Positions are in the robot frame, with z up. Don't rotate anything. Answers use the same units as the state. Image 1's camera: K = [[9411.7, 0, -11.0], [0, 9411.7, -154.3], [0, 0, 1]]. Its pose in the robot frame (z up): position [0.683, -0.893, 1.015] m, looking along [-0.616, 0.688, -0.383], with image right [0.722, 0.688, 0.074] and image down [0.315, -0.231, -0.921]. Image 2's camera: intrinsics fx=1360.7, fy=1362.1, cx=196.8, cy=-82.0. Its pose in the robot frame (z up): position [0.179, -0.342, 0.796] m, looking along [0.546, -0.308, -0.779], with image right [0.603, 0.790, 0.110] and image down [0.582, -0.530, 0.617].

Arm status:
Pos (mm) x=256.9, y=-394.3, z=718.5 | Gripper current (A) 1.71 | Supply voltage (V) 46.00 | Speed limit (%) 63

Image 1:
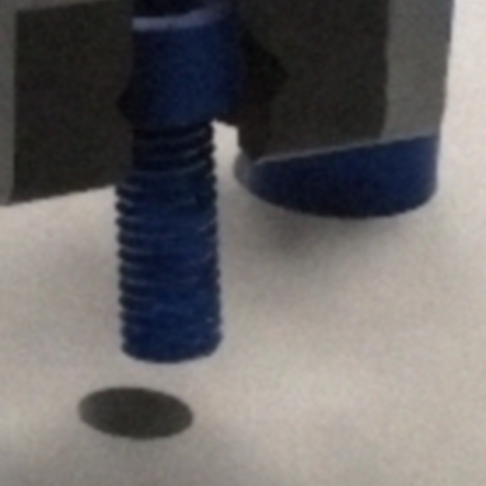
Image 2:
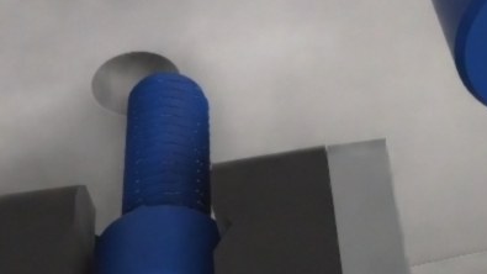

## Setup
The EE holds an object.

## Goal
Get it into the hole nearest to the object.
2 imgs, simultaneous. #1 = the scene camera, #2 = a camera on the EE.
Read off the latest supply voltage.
46.00 V
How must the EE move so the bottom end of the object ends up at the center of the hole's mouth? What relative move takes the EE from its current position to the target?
x=-0.3, y=-3.3, z=-4.6
